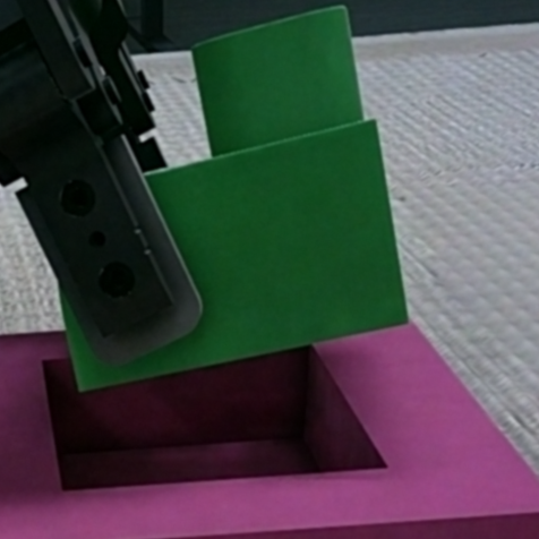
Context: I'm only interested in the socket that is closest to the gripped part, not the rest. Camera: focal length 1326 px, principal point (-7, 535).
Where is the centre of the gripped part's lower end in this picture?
(242, 335)

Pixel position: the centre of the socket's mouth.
(198, 408)

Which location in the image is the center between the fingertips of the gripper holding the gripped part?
(165, 314)

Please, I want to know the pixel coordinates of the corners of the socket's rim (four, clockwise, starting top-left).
(41, 360), (311, 340), (388, 468), (62, 491)

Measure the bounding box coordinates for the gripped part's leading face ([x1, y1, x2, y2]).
[78, 287, 410, 392]

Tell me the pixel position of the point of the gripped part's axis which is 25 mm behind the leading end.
(219, 217)

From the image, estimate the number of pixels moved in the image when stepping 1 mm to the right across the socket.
4.6

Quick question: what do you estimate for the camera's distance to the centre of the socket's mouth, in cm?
29.5 cm

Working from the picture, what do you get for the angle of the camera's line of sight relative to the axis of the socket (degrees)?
64.1°

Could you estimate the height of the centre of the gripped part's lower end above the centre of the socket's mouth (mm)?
16.9 mm

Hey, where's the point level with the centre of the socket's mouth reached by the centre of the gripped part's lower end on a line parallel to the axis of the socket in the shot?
(239, 408)

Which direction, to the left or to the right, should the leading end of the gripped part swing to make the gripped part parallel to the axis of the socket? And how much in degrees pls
Left, 12.5°

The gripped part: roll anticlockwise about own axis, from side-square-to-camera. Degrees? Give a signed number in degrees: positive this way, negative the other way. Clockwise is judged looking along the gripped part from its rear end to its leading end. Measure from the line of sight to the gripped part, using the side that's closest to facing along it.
-2.6

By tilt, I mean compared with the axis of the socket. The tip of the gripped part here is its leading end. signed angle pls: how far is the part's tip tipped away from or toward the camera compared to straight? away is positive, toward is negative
-15.2°

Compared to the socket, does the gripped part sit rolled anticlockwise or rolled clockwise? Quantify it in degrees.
Clockwise, 10.9°

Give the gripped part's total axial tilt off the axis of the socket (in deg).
19.6°
